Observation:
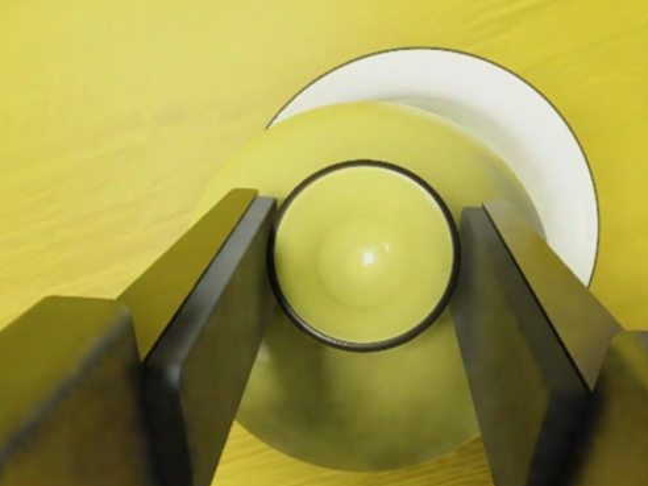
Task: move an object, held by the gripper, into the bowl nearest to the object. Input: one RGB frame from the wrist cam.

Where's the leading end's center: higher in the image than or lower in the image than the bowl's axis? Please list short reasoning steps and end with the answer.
Leading end at [362, 283], bowl at [412, 246]
Gap along the axis ≈ 25.4 mm
Pushed straight in, it lands at [362, 266]
Its miss has a component of 20.8 px down in the image
Scale that way ≈ 4.0 px/mm
Offset = 20.8 / 4.0 = 5.2 mm
=> Lower

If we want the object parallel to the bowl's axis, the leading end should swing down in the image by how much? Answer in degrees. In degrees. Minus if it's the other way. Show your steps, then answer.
Leading end at [362, 283]
30 mm back along its center line: [362, 256]
If it were straight, that would be at [362, 315]
The difference has a component of 57.9 px up in the image
At about 6.68 px/mm, that's 57.9 / 6.68 = 8.7 mm
Its tail end leans asin(8.7 / 30) = 17° that way, so its leading end points down in the image
=> -17

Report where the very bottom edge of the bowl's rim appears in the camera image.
[407, 409]

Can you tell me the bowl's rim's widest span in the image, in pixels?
355

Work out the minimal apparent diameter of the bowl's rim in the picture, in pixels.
341

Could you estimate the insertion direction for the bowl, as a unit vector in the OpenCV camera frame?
[0.05, -0.22, 0.97]

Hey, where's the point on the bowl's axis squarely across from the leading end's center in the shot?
[424, 258]
